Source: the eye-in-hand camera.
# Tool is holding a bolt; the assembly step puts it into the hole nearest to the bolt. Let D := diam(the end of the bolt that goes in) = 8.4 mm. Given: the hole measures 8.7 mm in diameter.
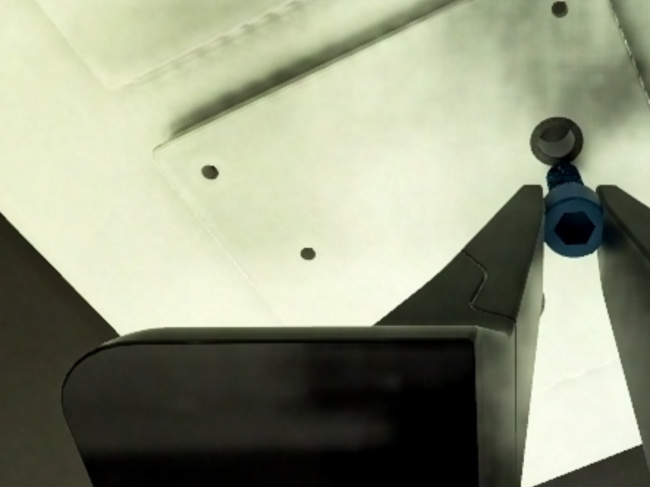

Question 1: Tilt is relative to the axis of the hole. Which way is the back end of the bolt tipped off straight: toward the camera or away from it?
The back end is tipped toward the camera.

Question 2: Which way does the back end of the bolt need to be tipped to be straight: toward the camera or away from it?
The back end needs to be tipped away from the camera.

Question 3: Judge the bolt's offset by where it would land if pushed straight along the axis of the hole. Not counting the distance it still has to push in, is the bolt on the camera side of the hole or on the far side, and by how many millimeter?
On the far side, 8.6 mm.

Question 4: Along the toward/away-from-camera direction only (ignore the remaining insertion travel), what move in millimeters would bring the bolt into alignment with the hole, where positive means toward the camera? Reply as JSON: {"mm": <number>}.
{"mm": 8.6}

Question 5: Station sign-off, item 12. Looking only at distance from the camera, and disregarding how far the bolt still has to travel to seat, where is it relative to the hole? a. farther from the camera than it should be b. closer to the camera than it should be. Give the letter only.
a
